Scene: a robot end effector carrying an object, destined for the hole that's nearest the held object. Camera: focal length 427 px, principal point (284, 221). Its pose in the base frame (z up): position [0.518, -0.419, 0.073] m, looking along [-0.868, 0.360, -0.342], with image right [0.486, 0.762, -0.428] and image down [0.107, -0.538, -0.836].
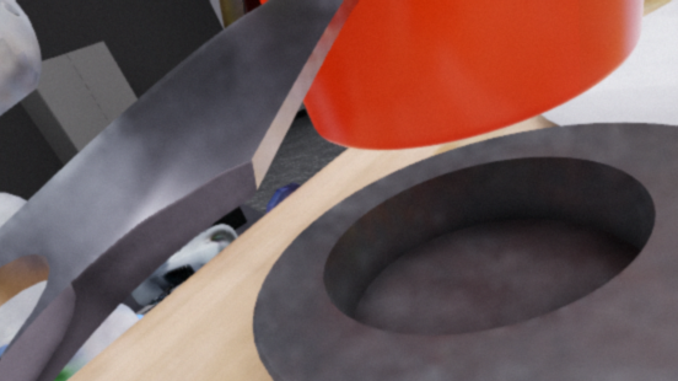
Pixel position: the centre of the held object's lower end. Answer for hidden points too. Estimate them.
(452, 78)
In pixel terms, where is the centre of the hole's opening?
(460, 228)
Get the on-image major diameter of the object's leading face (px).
334 px
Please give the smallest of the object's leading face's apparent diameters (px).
107 px
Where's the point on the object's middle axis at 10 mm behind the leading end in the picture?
(442, 29)
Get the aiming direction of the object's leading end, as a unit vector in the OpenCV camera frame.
[0.38, 0.78, 0.49]
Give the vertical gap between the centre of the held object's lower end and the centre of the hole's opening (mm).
29.1 mm
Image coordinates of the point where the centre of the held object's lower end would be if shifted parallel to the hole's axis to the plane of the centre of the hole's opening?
(489, 198)
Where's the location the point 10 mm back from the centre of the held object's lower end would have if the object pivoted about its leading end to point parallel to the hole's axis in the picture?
(437, 30)
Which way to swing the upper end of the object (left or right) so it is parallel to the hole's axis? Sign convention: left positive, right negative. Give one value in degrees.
+5
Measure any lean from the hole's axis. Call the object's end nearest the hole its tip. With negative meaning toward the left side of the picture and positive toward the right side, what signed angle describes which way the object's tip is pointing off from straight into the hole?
-5°
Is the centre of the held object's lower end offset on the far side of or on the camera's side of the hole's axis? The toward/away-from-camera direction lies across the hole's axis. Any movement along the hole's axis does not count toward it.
far side
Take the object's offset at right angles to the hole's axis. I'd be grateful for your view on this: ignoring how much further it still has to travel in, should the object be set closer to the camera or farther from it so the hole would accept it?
closer
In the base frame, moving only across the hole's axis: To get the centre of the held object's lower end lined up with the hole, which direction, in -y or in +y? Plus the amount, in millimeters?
-y, 12.3 mm
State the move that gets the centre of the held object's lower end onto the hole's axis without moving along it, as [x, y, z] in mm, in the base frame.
[0.9, -12.3, 0.0]
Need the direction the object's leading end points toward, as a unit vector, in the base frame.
[-0.16, 0.04, -0.99]
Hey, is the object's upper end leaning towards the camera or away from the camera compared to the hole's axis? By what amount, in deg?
towards, 8°
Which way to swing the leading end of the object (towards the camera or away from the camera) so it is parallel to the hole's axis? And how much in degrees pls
towards, 8°
